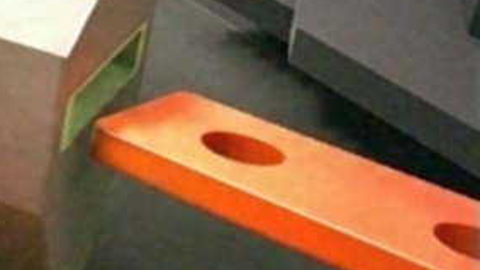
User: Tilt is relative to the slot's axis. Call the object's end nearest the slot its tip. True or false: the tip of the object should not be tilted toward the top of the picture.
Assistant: True
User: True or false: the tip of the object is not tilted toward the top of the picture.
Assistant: False
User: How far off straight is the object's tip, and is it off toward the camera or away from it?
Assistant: 13°, away from the camera
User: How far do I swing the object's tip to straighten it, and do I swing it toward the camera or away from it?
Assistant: 13°, toward the camera
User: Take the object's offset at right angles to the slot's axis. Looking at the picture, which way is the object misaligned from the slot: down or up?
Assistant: Down
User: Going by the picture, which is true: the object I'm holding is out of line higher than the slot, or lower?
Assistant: lower
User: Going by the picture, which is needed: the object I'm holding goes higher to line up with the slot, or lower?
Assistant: higher
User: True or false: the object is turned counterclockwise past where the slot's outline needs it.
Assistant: False
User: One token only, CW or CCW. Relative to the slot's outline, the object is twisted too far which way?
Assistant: CW
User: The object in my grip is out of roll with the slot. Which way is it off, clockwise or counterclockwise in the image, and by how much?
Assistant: Clockwise, by 7°.
